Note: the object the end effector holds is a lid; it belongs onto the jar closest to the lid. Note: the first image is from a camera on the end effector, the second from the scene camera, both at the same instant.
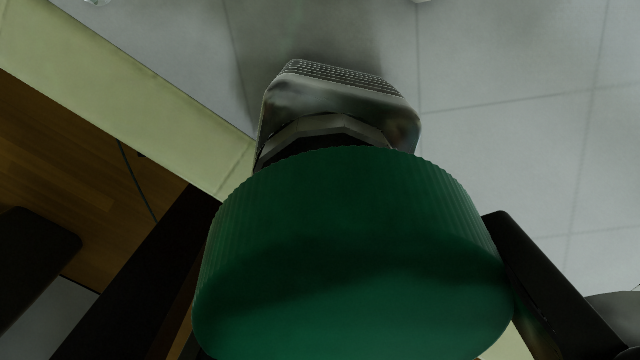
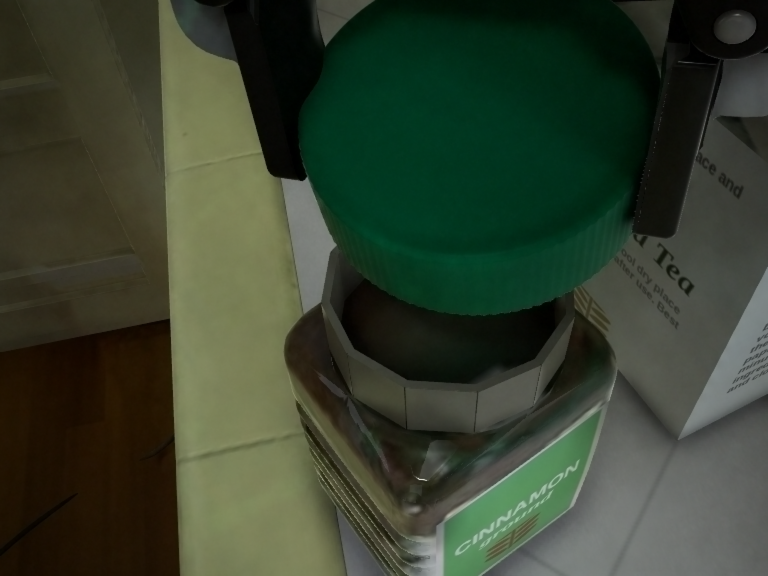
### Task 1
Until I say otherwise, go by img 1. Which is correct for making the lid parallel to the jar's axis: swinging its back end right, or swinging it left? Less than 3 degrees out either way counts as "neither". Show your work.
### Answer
Leading end at (343, 255)
20 mm back along its center line: (353, 330)
If it were straight, that would be at (349, 314)
The difference has a component of 2.7 px right
At about 4.86 px/mm, that's 2.7 / 4.86 = 0.6 mm
Its back end leans asin(0.6 / 20) = 2° that way, so its leading end points left
=> neither
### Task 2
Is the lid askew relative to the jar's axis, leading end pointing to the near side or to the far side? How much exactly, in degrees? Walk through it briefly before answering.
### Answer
Leading end at (343, 255)
20 mm back along its center line: (353, 330)
If it were straight, that would be at (349, 314)
The difference has a component of 18.0 px to the far side
At about 3.62 px/mm, that's 18.0 / 3.62 = 5.0 mm
Its back end leans asin(5.0 / 20) = 14° that way, so its leading end points to the near side
=> near side, 14 degrees
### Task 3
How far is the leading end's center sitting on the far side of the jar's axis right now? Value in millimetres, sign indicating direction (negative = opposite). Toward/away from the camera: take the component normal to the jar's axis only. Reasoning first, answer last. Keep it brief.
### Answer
Img 1: leading end at (343, 255), jar at (329, 209)
Img 2: leading end at (479, 164), jar at (447, 283)
Let g be the gap along the axis, d the offset away from img 1's camera, and s the offset to the right in img 1
s ≈ 3.0 mm
In img 1 it looks 11.7 mm out along the axis: 0.49 g + 0.87 d - 0.02 s = 11.7
In img 2 it looks 24.2 mm out along the axis: 0.62 g - 0.66 d - 0.43 s = 24.2
Solving: g = 34.7 mm, d = -6.0 mm
=> -6.0
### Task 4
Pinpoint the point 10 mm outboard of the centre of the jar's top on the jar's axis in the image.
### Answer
(330, 224)
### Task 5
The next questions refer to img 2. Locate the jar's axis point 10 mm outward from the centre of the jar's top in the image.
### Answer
(448, 255)
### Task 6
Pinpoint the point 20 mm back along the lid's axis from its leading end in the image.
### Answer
(471, 102)
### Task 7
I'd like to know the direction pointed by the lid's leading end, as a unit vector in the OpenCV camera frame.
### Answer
[0.17, 0.42, 0.89]
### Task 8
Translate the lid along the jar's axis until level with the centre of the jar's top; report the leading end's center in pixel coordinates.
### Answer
(472, 272)
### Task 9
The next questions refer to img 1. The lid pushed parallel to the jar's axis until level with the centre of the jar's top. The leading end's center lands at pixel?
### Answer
(336, 193)
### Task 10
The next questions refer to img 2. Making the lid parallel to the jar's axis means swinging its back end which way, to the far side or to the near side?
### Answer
far side
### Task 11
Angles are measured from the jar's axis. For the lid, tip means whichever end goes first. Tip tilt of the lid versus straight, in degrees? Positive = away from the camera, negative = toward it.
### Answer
+13°
